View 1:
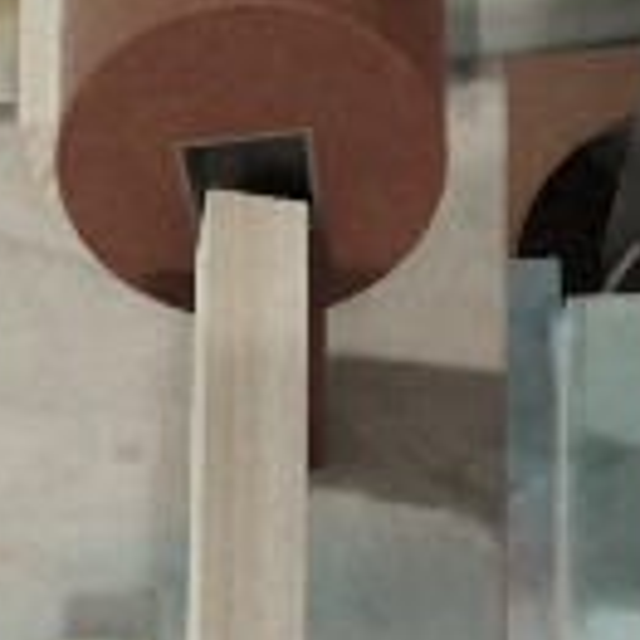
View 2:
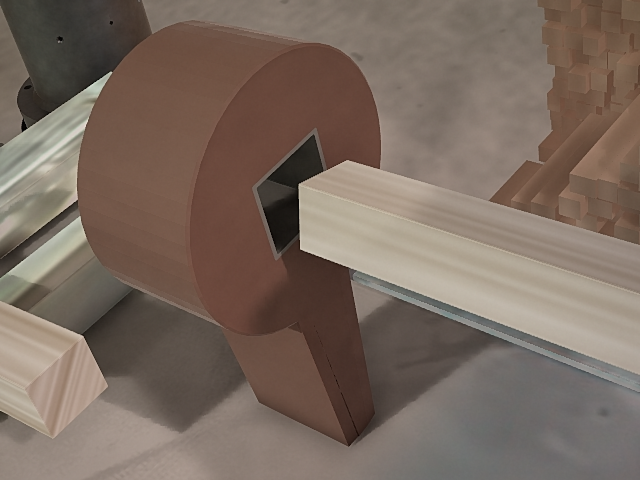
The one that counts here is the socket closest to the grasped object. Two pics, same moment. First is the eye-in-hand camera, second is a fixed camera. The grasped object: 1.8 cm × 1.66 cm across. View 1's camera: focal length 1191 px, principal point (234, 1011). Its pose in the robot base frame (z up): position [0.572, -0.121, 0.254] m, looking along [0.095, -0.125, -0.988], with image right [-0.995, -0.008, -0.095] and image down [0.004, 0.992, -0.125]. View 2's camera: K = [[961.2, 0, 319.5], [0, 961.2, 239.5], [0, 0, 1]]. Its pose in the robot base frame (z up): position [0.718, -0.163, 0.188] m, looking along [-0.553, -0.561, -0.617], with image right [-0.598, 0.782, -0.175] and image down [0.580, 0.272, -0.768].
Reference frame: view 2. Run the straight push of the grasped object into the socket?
No. Turn the grasped object 18° counterclockwise, as seen from its rear end. Then guide it straight in.
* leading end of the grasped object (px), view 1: (250, 230)
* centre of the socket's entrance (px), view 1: (250, 188)
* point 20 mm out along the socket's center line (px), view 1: (249, 288)
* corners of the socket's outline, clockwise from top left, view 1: (181, 148), (305, 133), (314, 225), (201, 237)
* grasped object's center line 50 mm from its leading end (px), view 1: (246, 487)
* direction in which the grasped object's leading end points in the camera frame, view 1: [0.02, -0.99, 0.12]
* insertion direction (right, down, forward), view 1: [0.01, -0.99, 0.12]
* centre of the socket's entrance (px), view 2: (295, 194)
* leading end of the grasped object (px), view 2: (323, 204)
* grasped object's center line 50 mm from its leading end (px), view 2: (515, 267)
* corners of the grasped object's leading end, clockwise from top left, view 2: (297, 183), (347, 159), (347, 222), (299, 250)
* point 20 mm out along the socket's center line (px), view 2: (363, 216)
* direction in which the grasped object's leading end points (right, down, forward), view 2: [-0.78, -0.28, 0.56]
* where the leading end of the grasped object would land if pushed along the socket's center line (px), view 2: (296, 195)
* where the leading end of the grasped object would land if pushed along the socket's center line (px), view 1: (251, 189)
